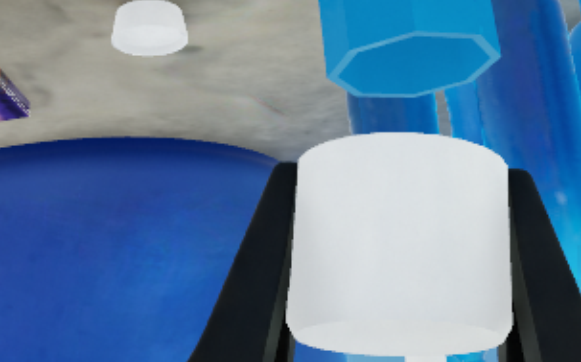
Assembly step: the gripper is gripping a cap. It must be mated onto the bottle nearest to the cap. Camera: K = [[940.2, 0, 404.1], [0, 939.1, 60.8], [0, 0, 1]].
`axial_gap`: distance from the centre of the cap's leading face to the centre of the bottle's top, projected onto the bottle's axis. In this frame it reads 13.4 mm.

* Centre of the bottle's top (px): [414, 67]
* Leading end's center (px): [402, 171]
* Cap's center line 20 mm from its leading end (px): [399, 309]
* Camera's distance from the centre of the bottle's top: 13.7 cm
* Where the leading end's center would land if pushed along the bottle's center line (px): [390, 86]
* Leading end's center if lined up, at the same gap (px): [427, 155]
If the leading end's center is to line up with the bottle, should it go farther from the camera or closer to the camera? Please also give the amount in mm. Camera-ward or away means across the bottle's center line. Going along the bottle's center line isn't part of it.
Closer, 6 mm
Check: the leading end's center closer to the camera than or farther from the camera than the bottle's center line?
Farther
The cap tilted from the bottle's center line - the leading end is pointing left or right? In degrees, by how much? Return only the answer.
Right, 8°
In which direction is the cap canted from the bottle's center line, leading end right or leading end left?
Right
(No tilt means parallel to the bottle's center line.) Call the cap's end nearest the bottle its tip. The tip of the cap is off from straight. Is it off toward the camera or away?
away
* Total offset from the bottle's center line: 8 mm
